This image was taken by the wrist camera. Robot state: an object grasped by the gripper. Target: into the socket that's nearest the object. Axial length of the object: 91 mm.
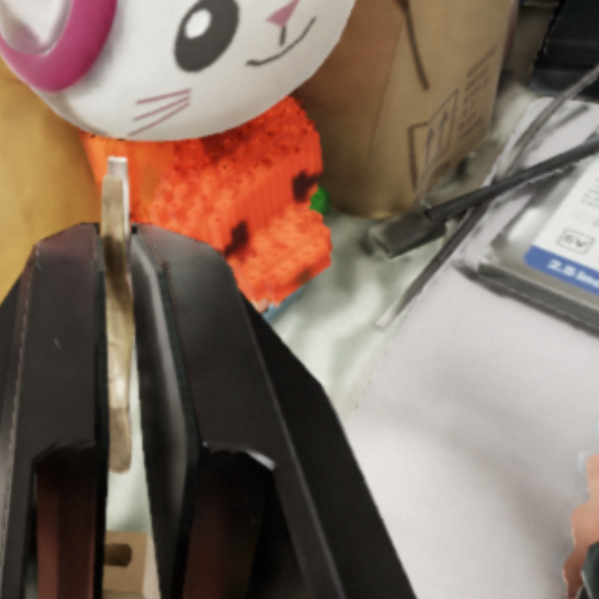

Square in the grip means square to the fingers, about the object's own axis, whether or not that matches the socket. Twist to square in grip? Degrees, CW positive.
-11°
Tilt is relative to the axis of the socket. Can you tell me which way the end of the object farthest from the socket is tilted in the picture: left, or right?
Right
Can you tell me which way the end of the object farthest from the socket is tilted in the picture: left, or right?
Right
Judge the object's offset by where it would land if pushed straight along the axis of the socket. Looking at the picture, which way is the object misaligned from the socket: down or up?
Up
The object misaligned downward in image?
No
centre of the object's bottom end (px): (118, 469)
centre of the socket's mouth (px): (117, 554)
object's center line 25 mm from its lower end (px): (117, 412)
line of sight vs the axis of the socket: 25 degrees
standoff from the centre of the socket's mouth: 28.6 mm
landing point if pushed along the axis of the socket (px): (148, 522)
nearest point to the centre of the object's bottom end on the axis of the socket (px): (82, 504)
